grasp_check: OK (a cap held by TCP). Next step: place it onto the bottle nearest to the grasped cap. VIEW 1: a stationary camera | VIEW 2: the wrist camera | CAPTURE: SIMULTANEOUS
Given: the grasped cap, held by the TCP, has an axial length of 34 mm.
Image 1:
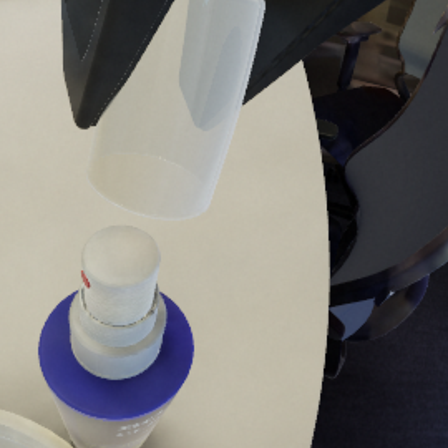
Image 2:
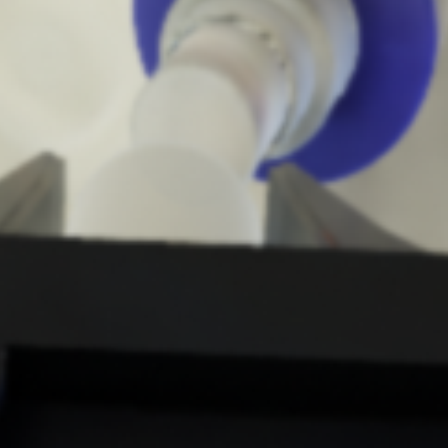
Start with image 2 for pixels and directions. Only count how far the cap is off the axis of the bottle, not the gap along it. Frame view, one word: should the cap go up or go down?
up

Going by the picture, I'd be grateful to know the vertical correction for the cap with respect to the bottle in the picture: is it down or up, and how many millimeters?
Up, 3 mm

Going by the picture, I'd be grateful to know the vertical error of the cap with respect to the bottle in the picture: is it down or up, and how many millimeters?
Down, 3 mm

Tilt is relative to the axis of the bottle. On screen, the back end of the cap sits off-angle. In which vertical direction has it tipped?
Up

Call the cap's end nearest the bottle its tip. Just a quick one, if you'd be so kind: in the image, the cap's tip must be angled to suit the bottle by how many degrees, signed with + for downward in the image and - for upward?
-7°

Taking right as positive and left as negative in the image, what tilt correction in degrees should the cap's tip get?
16°

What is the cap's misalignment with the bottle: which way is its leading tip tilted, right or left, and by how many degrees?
Left, 16 degrees

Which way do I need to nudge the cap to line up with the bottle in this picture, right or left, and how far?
Left, 3 mm

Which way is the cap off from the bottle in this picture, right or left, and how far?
Right, 3 mm
